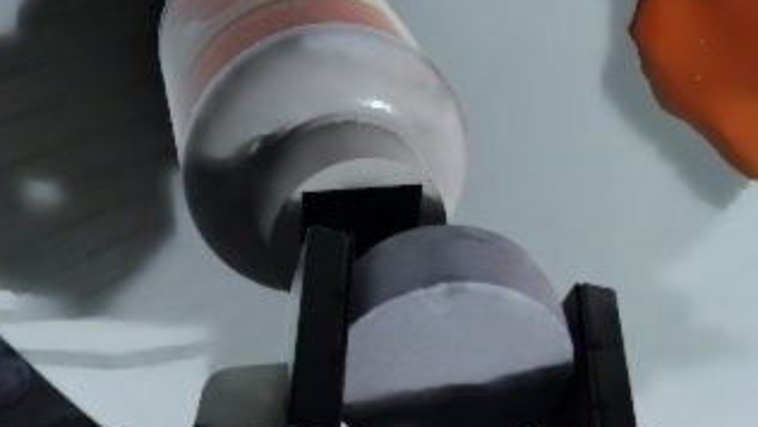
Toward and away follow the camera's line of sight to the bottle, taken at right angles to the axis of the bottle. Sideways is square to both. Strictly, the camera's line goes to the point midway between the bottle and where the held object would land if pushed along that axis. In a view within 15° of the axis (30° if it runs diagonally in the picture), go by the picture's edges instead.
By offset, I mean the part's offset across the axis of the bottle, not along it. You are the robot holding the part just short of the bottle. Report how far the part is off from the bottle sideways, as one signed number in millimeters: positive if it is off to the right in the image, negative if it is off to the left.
+7 mm
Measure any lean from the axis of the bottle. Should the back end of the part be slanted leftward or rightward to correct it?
It should be slanted rightward.
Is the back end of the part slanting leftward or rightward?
It slants leftward.
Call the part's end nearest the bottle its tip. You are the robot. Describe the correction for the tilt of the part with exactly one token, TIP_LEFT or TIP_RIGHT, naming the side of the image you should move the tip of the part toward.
TIP_LEFT
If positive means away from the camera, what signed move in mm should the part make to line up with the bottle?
-10 mm
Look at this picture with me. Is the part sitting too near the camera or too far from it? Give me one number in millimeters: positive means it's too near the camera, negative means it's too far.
-10 mm
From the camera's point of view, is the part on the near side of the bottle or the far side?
The far side.
